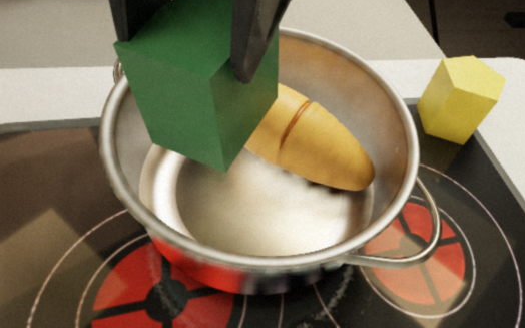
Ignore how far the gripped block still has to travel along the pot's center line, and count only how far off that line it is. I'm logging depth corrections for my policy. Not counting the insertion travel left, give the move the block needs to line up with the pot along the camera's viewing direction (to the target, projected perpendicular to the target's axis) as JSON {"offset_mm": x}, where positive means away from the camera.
{"offset_mm": 13}

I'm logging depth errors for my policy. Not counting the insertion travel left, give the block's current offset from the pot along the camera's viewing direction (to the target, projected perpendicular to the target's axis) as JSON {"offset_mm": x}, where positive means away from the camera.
{"offset_mm": -13}

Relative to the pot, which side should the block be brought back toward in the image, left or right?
Right

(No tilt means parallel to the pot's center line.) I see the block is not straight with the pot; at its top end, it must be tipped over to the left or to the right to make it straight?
It must be tipped to the right.
